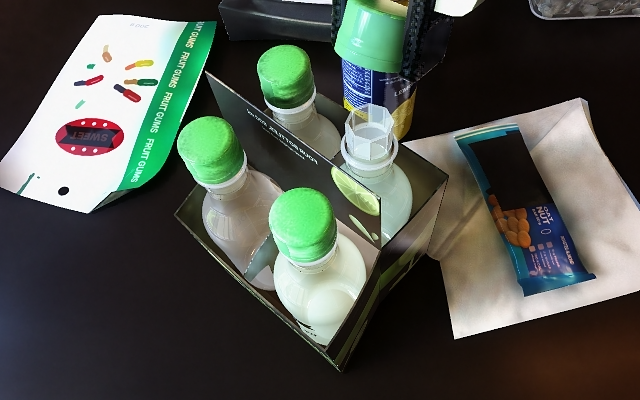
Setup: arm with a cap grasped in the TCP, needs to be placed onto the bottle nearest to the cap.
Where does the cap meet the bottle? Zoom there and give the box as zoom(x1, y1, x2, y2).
zoom(300, 0, 500, 200)
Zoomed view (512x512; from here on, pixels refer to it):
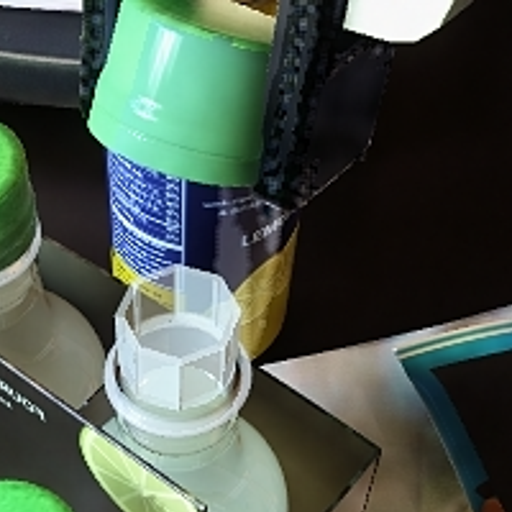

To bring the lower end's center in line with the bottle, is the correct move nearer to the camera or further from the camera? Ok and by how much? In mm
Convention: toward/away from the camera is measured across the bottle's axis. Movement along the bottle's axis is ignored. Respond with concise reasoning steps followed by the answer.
Lower end at (178, 147), bottle at (178, 313)
Gap along the axis ≈ 36.4 mm
Pushed straight on, it lands at (177, 311)
Its miss has a component of 2.2 px further from the camera
Scale that way ≈ 4.88 px/mm
Offset = 2.2 / 4.88 = 0.5 mm
=> Nearer, 0.5 mm

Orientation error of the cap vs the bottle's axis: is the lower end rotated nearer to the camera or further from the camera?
Nearer

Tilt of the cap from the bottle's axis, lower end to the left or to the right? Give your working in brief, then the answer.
Lower end at (178, 147)
10 mm back along its center line: (201, 73)
If it were straight, that would be at (179, 89)
The difference has a component of 22.1 px to the right
At about 7.73 px/mm, that's 22.1 / 7.73 = 2.9 mm
Its rear end leans asin(2.9 / 10) = 17° that way, so its lower end points to the left
=> Left

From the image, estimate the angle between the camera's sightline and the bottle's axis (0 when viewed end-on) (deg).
37°

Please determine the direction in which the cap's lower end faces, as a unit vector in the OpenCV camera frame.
[-0.23, 0.78, 0.58]
